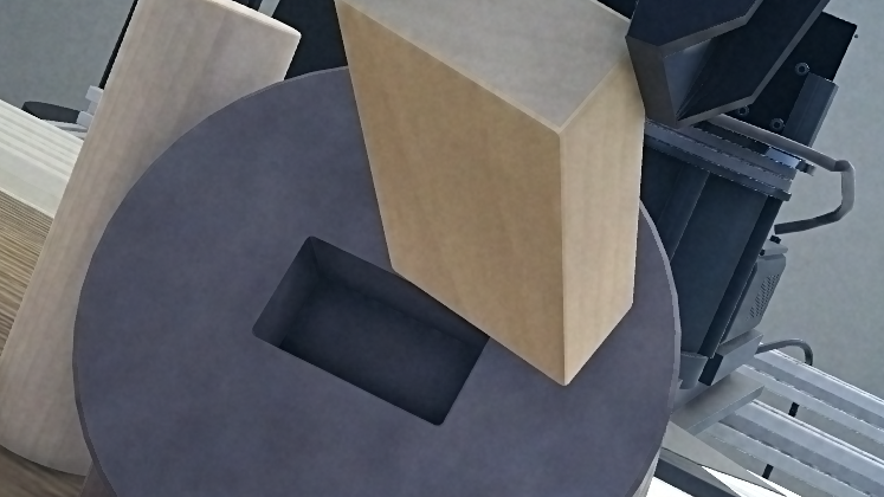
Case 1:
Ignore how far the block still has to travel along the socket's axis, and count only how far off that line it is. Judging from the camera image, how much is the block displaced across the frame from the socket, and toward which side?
20.1 mm toward the right

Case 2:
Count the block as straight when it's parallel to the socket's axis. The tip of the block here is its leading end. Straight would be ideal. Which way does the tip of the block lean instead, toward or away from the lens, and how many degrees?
Toward the lens, 5°

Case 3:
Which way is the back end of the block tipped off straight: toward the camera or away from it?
The back end is tipped away from the camera.

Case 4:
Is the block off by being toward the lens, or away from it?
Toward the lens, 6.0 mm.

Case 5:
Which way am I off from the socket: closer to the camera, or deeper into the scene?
Closer to the camera.

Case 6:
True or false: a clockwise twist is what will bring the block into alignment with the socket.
False
